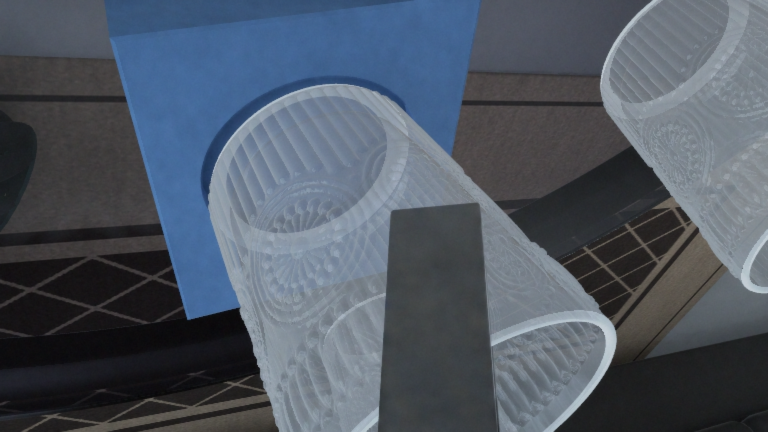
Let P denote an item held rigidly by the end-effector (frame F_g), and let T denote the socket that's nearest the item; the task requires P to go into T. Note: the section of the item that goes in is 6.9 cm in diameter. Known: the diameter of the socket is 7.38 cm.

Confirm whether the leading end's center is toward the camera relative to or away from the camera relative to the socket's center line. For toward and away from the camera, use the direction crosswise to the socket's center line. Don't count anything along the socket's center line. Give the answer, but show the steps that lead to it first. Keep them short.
Leading end at [310, 169], socket at [315, 170]
Gap along the axis ≈ 6.0 mm
Pushed straight in, it lands at [305, 157]
Its miss has a component of 15.9 px toward the camera
Scale that way ≈ 2.2 px/mm
Offset = 15.9 / 2.2 = 7.2 mm
Answer: toward
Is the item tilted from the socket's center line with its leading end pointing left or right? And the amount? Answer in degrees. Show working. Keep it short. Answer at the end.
Leading end at [310, 169]
50 mm back along its center line: [380, 283]
If it were straight, that would be at [360, 293]
The difference has a component of 22.1 px right
At about 3.74 px/mm, that's 22.1 / 3.74 = 5.9 mm
Its back end leans asin(5.9 / 50) = 7° that way, so its leading end points left
Answer: left, 7°
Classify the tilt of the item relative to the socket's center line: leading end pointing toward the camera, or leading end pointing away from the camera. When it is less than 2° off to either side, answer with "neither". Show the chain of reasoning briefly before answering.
Leading end at [310, 169]
50 mm back along its center line: [380, 283]
If it were straight, that would be at [360, 293]
The difference has a component of 0.1 px toward the camera
At about 2.05 px/mm, that's 0.1 / 2.05 = 0.0 mm
Its back end leans asin(0.0 / 50) = 0° that way
Answer: neither
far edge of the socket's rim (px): [341, 234]
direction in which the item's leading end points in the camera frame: [-0.45, -0.66, 0.61]
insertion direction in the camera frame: [-0.34, -0.71, 0.62]
